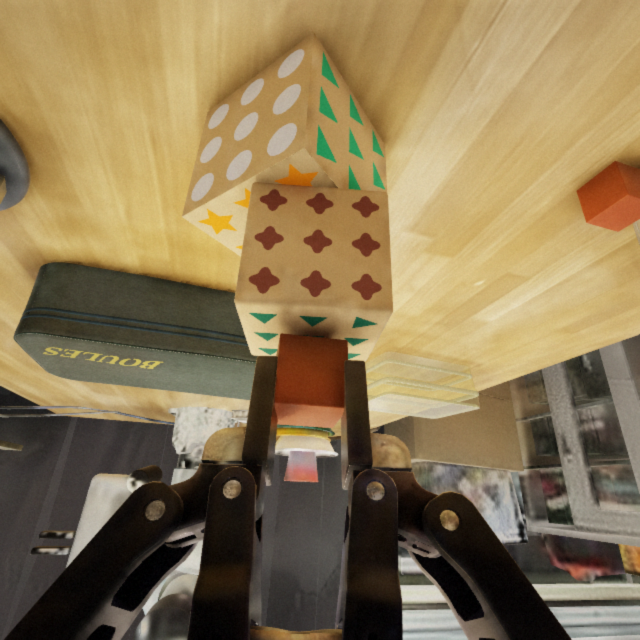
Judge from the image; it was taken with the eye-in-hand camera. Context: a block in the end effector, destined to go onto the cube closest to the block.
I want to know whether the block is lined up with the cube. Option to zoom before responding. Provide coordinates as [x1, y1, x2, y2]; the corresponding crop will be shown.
[140, 180, 460, 500]
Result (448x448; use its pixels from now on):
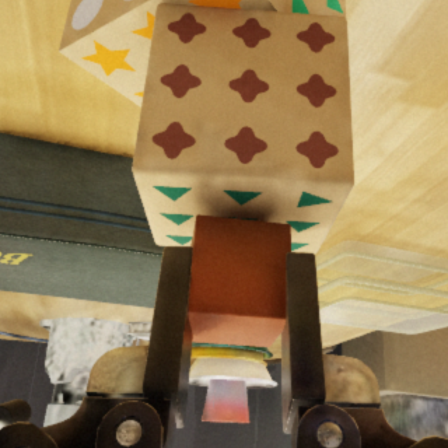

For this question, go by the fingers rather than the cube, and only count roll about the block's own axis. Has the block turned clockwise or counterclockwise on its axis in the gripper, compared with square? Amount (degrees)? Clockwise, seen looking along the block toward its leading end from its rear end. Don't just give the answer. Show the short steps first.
Across its leading end, its midline runs from (192, 235) to (280, 244)
Square in the fingers, that would run from (192, 238) to (281, 241)
So it's rolled about 8° clockwise
Final answer: Clockwise, 8°

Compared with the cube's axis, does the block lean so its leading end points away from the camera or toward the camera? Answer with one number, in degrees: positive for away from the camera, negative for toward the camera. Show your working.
If it were straight, the block would be seen about 70° from end-on
It's seen about 64° from end-on
Its rear end leans 70 - 64 = 6° toward the camera, so its leading end points away from the camera
Final answer: +6

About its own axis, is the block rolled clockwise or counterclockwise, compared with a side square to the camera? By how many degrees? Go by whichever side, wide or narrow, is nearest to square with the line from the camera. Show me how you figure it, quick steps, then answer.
Across its leading end, its midline runs from (192, 235) to (280, 244)
Square to the camera, that would run from (192, 238) to (281, 241)
So it's rolled about 8° clockwise
Final answer: Clockwise, 8°

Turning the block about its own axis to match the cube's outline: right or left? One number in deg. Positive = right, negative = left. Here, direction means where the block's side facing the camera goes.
-7

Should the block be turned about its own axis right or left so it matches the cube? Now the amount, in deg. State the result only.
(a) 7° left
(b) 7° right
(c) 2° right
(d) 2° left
a

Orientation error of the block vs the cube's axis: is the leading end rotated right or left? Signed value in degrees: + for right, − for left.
-1
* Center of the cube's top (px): (239, 221)
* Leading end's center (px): (236, 240)
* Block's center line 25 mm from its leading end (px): (233, 329)
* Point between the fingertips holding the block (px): (239, 271)
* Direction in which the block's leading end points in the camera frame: [0.02, -0.86, 0.51]
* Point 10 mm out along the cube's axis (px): (237, 255)
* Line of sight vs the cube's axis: 68°
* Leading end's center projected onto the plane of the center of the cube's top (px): (238, 219)
